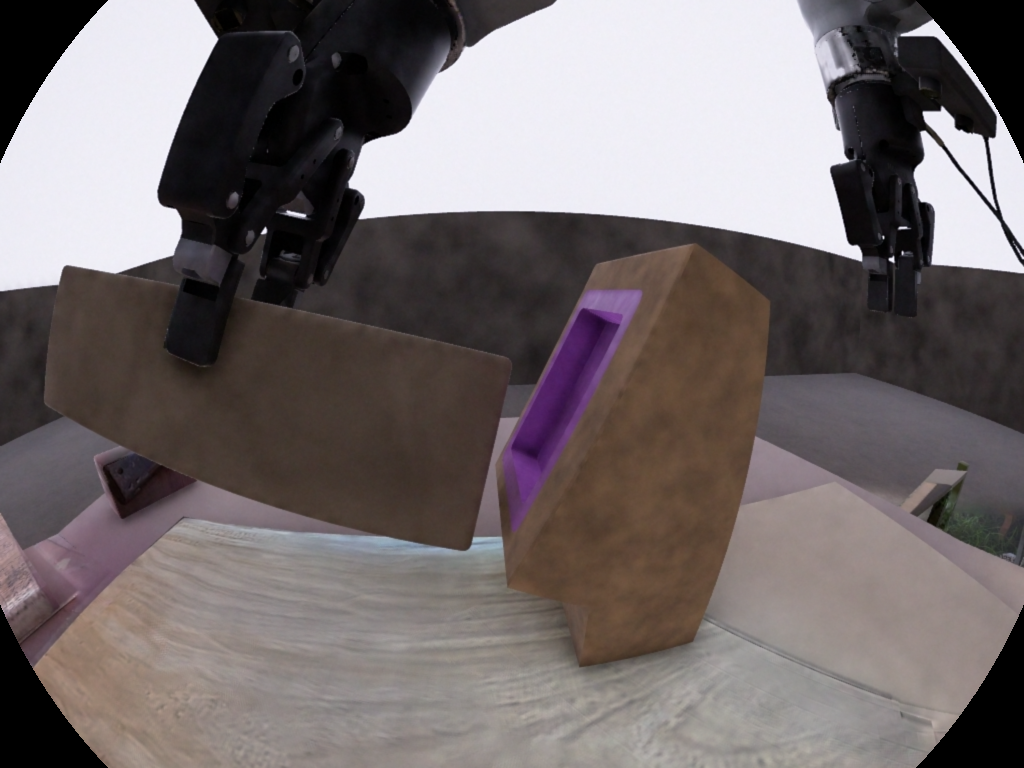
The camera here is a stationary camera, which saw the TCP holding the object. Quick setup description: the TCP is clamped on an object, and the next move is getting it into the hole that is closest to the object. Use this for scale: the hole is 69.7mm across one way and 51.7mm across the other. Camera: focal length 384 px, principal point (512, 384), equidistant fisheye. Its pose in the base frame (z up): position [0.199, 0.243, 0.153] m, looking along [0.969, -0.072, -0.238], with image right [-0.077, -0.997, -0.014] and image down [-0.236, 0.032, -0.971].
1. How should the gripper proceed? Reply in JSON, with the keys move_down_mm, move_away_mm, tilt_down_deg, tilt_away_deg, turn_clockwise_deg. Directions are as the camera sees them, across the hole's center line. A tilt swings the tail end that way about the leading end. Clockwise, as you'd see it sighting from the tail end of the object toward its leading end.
{"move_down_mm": -29.2, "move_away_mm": -9.0, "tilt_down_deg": -11, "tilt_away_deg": 0, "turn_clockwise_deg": 12}

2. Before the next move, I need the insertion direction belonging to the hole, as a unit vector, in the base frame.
[0.00, -0.89, -0.45]

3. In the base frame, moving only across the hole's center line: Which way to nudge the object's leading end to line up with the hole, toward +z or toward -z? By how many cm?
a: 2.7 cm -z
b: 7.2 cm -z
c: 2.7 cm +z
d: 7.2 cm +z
c

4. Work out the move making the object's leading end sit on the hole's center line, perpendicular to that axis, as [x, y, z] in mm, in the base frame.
[-1.0, -13.7, 27.2]

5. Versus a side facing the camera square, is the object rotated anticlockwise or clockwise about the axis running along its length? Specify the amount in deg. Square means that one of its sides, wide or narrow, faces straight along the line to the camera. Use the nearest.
Clockwise, 10 degrees

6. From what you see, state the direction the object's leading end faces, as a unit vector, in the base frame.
[0.05, -0.96, -0.27]

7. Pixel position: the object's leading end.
(483, 446)

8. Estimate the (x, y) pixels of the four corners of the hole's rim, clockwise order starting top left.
(581, 307), (625, 314), (522, 506), (510, 447)

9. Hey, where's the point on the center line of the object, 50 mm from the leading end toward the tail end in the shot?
(356, 418)

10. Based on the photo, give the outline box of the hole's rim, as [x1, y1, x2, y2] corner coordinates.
[510, 307, 625, 506]

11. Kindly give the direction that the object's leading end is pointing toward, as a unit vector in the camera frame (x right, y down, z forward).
[0.96, 0.22, 0.18]

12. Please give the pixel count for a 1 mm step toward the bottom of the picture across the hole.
2.7

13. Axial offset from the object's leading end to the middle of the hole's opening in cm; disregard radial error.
1.6 cm

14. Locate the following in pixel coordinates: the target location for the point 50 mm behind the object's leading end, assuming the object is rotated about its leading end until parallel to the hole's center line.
(364, 393)

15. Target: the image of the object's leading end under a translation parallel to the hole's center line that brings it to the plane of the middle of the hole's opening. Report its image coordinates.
(520, 461)
